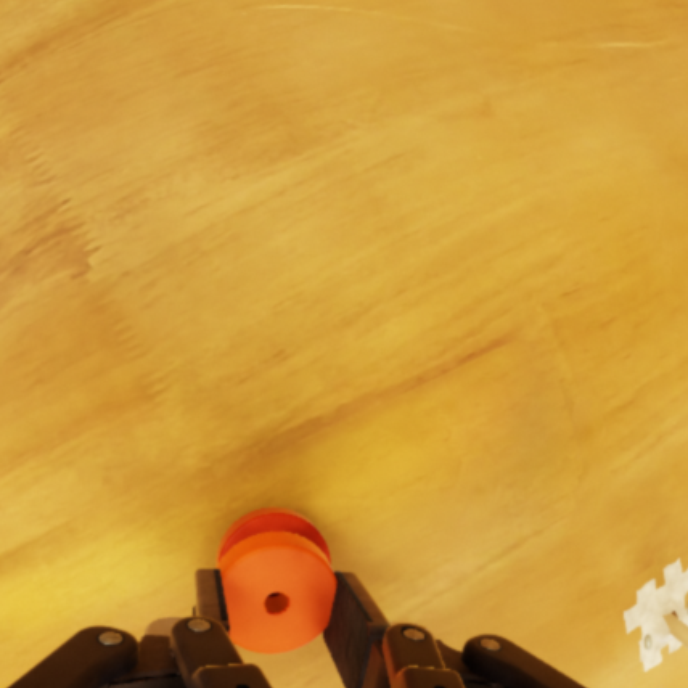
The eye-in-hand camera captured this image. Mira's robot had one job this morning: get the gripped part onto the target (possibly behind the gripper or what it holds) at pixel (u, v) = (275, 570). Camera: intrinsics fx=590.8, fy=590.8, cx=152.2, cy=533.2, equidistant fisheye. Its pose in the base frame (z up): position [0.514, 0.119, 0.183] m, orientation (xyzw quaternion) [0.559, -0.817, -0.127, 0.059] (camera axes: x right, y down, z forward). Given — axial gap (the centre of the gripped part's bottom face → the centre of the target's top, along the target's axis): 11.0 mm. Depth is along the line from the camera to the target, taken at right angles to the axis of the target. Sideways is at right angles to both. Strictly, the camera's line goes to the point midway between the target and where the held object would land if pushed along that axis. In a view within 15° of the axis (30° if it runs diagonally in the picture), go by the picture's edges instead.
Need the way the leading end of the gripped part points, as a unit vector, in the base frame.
[0.15, -0.06, -0.99]
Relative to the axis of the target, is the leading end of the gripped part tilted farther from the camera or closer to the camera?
Closer
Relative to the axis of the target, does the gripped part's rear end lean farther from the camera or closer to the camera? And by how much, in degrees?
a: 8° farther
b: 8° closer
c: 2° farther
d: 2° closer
a
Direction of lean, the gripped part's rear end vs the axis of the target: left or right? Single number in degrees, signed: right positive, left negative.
-4
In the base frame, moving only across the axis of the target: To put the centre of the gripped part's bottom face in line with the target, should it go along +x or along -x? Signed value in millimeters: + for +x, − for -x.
0.1
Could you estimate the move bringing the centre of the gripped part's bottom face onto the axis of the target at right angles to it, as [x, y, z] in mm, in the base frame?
[0.1, -2.8, 0.0]
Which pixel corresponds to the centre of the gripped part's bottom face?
[272, 586]
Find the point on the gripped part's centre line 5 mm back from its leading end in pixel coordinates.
[274, 594]
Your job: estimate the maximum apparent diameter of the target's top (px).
116
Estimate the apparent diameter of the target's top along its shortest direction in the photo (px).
108
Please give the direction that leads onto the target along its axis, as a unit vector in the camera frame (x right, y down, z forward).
[0.05, -0.27, 0.96]
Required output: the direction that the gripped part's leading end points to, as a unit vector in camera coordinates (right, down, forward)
[0.05, -0.42, 0.91]
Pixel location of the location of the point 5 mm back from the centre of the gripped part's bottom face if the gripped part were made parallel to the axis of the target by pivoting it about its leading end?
[274, 592]
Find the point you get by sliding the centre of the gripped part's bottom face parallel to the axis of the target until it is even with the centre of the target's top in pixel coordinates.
[267, 573]
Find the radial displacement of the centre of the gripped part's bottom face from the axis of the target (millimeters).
2.8
